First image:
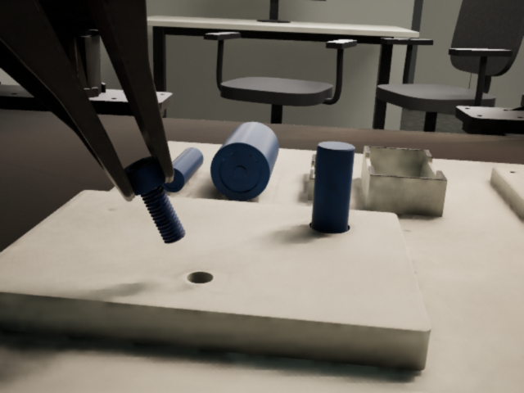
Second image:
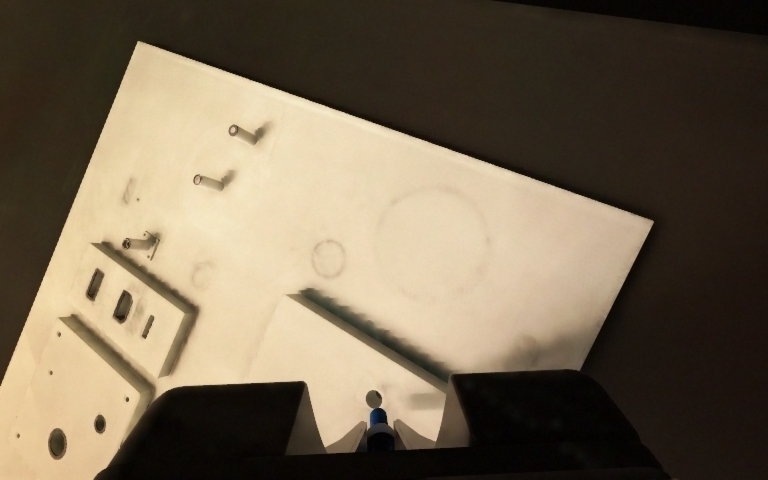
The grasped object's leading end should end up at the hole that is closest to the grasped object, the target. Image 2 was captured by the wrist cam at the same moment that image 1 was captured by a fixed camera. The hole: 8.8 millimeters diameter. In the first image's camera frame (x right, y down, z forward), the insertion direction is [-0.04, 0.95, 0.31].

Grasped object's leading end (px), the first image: [175, 237]
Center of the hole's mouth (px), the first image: [199, 277]
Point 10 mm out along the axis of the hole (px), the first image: [200, 250]
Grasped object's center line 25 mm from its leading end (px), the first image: [142, 172]
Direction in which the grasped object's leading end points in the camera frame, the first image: [0.37, 0.86, 0.36]
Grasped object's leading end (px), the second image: [378, 415]
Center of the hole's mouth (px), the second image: [373, 399]
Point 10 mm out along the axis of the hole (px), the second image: [366, 405]
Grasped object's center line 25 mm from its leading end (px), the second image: [380, 444]
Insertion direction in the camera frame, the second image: [0.35, 0.10, 0.93]
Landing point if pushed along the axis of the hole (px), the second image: [388, 405]
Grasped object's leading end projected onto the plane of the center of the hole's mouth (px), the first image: [175, 277]
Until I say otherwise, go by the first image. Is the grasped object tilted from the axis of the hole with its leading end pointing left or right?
Right
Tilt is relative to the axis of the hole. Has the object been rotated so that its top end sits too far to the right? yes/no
no
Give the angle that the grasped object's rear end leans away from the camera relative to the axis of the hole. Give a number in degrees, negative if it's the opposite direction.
-1.3
